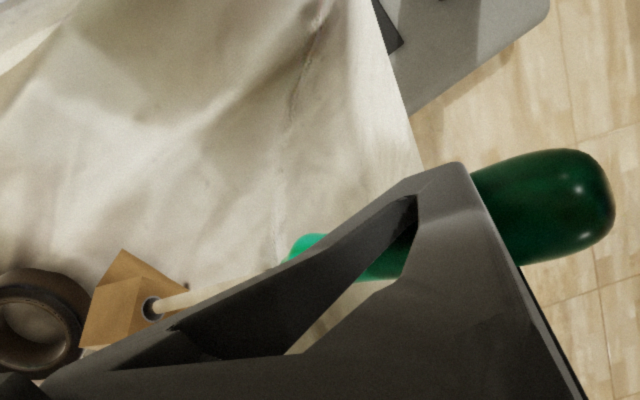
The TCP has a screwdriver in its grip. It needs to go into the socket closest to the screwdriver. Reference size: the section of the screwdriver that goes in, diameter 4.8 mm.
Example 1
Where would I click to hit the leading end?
[147, 309]

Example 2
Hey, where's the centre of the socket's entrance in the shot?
[153, 309]

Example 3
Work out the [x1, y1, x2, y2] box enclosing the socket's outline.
[143, 297, 163, 320]

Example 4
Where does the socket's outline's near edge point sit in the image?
[143, 310]

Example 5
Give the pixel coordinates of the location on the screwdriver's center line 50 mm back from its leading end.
[238, 285]

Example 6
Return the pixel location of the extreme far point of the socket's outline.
[163, 307]

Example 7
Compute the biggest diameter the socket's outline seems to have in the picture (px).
23 px

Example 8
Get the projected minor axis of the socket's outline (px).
20 px

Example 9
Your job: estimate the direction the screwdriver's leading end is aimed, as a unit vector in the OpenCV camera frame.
[-0.76, 0.28, 0.59]

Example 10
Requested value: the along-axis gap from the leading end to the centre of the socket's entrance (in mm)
1.8 mm

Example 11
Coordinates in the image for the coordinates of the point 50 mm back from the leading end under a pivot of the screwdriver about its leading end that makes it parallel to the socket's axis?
[238, 294]

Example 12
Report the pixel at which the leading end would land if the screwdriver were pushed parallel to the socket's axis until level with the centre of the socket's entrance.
[145, 310]

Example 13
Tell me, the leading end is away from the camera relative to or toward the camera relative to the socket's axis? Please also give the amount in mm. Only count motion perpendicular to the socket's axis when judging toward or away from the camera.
Toward, 3.4 mm

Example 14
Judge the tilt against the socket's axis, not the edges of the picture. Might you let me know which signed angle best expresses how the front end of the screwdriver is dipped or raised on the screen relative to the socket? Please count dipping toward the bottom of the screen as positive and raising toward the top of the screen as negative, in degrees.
+3°

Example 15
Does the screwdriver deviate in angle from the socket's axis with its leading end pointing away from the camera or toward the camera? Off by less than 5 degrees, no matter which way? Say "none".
none
